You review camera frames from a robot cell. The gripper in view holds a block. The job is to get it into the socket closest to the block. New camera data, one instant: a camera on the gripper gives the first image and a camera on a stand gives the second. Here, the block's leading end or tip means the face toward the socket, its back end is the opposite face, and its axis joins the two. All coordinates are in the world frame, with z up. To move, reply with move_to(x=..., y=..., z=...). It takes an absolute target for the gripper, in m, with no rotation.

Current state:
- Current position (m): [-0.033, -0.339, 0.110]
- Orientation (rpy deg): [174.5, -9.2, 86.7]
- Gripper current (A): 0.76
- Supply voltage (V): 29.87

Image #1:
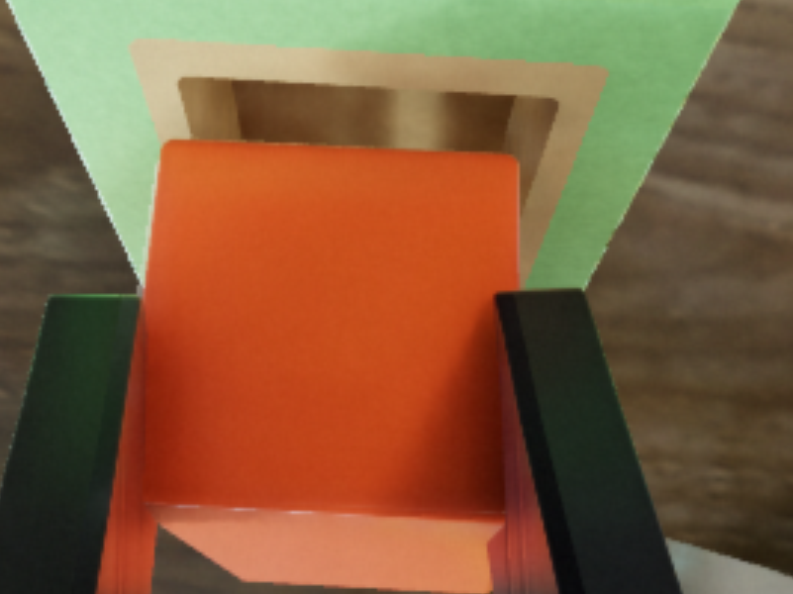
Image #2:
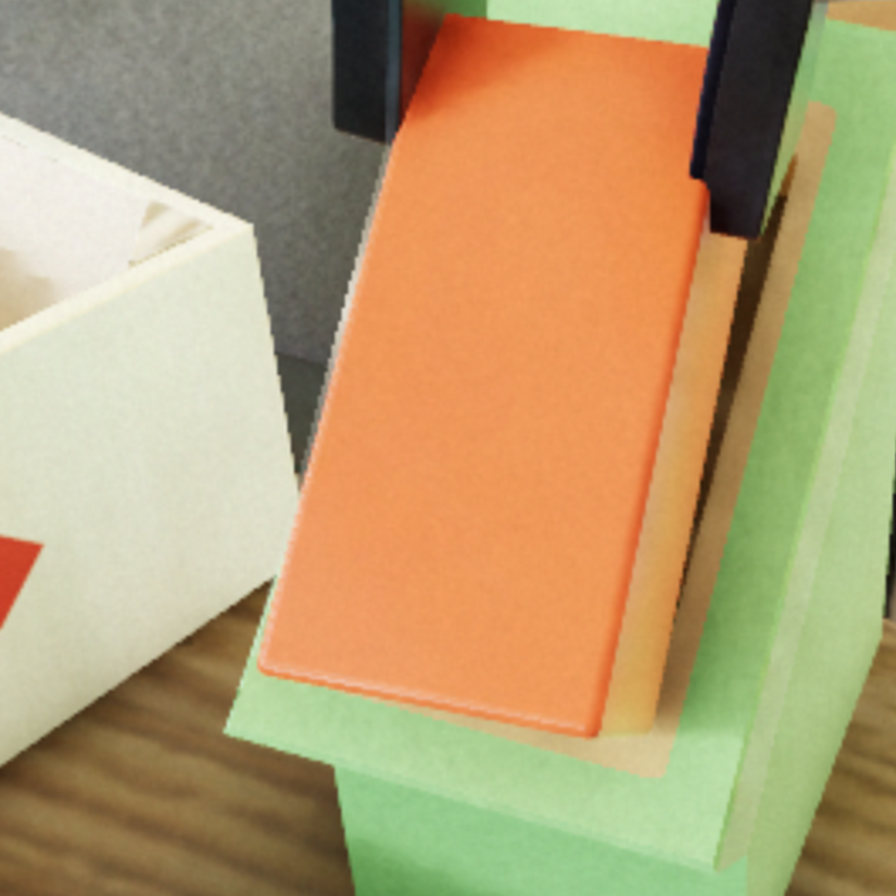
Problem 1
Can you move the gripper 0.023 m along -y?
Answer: move_to(x=-0.033, y=-0.362, z=0.110)

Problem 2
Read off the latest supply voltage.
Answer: 29.87 V
